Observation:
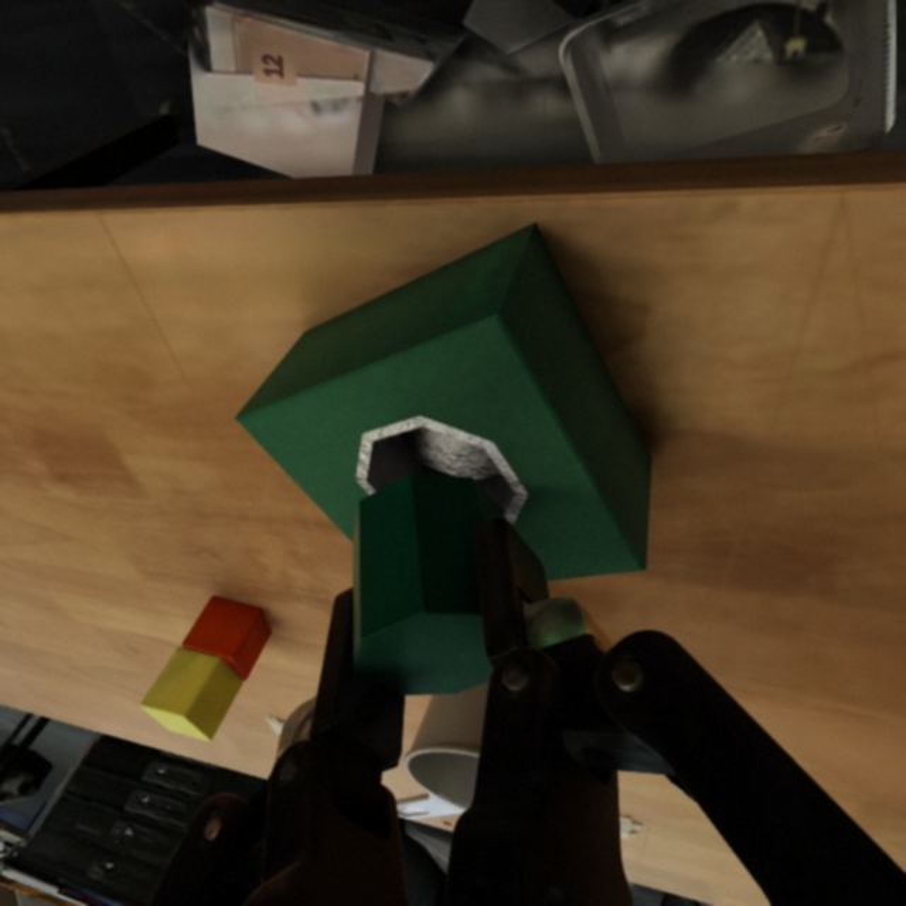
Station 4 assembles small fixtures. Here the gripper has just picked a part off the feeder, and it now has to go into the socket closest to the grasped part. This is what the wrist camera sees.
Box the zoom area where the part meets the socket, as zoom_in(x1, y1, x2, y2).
zoom_in(220, 340, 620, 740)
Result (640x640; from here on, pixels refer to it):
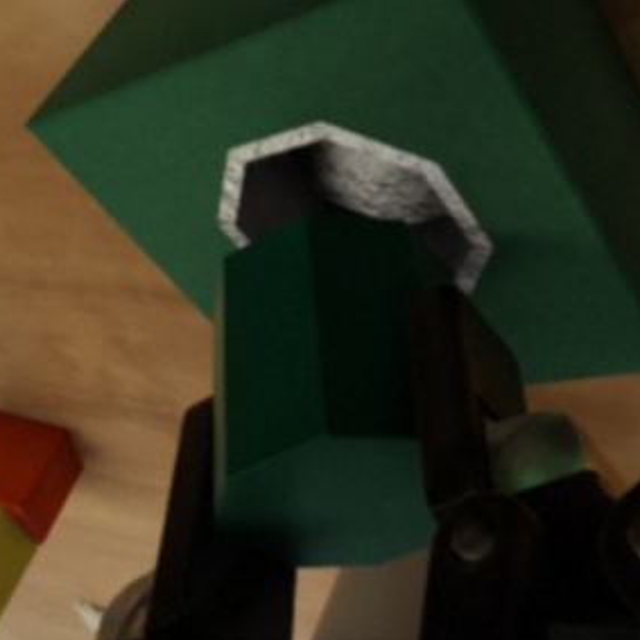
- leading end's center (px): (331, 292)
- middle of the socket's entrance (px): (348, 234)
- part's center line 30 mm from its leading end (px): (350, 458)
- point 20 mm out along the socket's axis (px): (311, 328)
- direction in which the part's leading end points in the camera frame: [-0.12, -0.70, 0.70]
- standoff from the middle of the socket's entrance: 9 mm
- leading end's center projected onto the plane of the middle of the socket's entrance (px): (347, 252)
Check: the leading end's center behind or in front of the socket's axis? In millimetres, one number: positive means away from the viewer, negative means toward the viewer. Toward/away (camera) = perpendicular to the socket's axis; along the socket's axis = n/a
5
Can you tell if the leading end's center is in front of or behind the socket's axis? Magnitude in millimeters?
behind, 5 mm
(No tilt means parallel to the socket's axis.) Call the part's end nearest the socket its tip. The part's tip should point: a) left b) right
b
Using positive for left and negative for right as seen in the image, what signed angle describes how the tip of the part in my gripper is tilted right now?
21°
